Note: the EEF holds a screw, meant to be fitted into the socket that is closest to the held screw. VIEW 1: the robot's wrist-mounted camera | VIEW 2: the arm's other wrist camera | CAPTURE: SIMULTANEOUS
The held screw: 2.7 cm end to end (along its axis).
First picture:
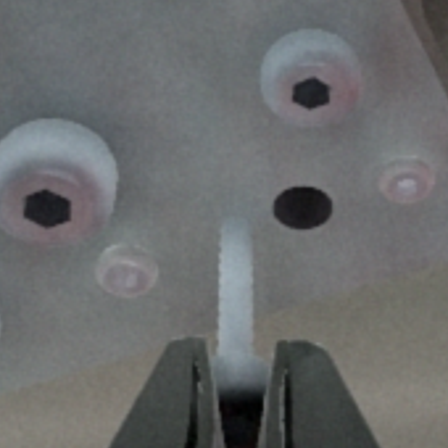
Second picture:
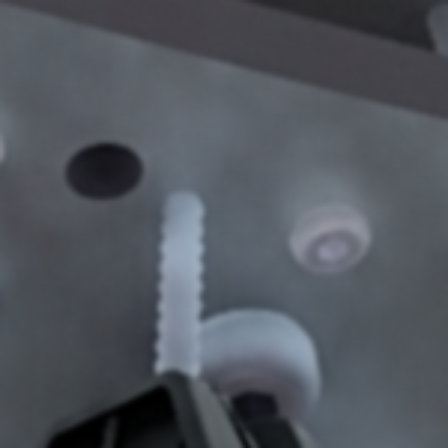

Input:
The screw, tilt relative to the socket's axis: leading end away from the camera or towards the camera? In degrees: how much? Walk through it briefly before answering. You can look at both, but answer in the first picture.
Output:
Leading end at [236, 226]
20 mm back along its center line: [235, 365]
If it were straight, that would be at [232, 389]
The difference has a component of 21.8 px towards the camera
At about 7.28 px/mm, that's 21.8 / 7.28 = 3.0 mm
Its rear end leans asin(3.0 / 20) = 9° that way, so its leading end points away from the camera
So: Away, 9°

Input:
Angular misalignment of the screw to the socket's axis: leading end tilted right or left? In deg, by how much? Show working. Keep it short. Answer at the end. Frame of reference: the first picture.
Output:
Leading end at [236, 226]
20 mm back along its center line: [235, 365]
If it were straight, that would be at [232, 389]
The difference has a component of 3.9 px right
At about 11.29 px/mm, that's 3.9 / 11.29 = 0.3 mm
Its rear end leans asin(0.3 / 20) = 1° that way, so its leading end points left
So: Left, 1°

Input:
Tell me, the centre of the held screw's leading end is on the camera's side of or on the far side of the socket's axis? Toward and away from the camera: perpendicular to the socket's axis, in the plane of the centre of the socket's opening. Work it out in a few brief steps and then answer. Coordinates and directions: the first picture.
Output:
The first picture: leading end at [236, 226], socket at [302, 208]
The second picture: leading end at [183, 202], socket at [104, 171]
Let g be the gap along the axis, d the offset away from the first picture's camera, and s the offset to the right in the first picture
s ≈ -6.9 mm
In the first picture it looks 1.6 mm out along the axis: 0.7 g + 0.71 d + 0.03 s = 1.6
In the second picture it looks 3.1 mm out along the axis: 0.69 g - 0.46 d - 0.56 s = 3.1
Solving: g = 0.4 mm, d = 2.2 mm
So: Far side

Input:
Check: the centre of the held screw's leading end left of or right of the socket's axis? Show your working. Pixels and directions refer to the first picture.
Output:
Leading end at [236, 226], socket at [302, 208]
Gap along the axis ≈ 0.4 mm
Pushed straight in, it lands at [236, 223]
Its miss has a component of 66.7 px left
Scale that way ≈ 9.72 px/mm
Offset = 66.7 / 9.72 = 6.9 mm
So: Left

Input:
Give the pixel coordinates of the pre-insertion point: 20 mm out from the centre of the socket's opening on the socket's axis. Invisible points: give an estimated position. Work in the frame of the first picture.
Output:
[309, 369]

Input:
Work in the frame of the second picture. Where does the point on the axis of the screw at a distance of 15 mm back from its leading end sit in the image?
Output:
[178, 353]

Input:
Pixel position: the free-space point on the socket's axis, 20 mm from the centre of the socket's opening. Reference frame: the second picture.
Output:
[122, 363]

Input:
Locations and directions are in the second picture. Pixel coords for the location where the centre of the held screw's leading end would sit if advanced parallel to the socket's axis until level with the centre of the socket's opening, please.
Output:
[182, 198]

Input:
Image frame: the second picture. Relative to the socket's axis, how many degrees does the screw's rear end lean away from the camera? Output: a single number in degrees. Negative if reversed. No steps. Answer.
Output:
5
